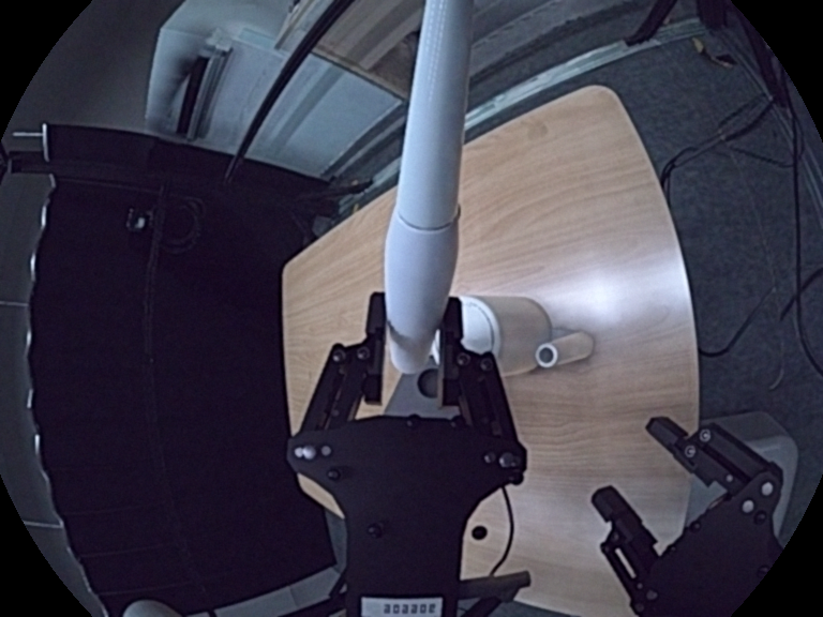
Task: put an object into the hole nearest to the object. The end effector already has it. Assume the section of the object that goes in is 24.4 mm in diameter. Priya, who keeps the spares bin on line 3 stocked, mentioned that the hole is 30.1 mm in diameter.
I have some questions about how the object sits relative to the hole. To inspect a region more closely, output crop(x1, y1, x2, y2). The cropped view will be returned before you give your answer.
crop(360, 300, 480, 420)
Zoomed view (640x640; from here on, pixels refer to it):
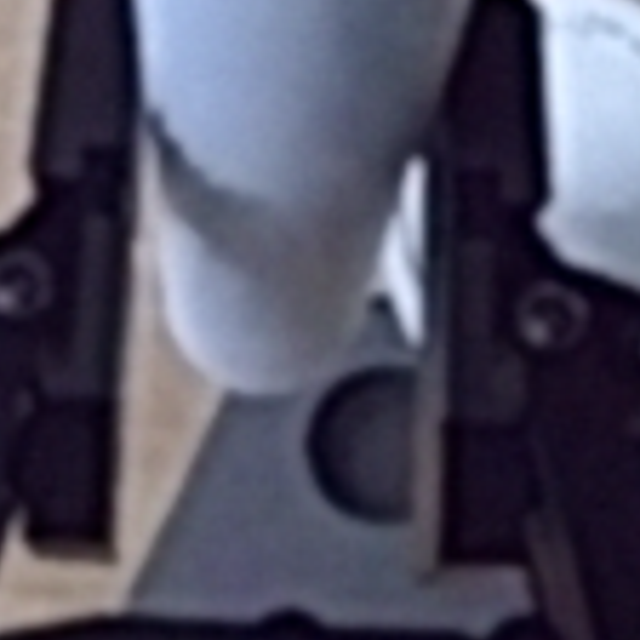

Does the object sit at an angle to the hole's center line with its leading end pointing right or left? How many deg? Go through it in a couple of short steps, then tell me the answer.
Leading end at (264, 303)
50 mm back along its center line: (279, 174)
If it were straight, that would be at (181, 168)
The difference has a component of 96.5 px right
At about 10.16 px/mm, that's 96.5 / 10.16 = 9.5 mm
Its rear end leans asin(9.5 / 50) = 11° that way, so its leading end points left
So: 11 degrees left

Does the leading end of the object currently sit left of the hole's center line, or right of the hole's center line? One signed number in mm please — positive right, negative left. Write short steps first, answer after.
Leading end at (264, 303), hole at (385, 443)
Gap along the axis ≈ 97.2 mm
Pushed straight in, it lands at (351, 441)
Its miss has a component of 34.4 px left
Scale that way ≈ 5.48 px/mm
Offset = 34.4 / 5.48 = 6.3 mm
So: -6.3
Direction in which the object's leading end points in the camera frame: [-0.03, 0.40, 0.92]
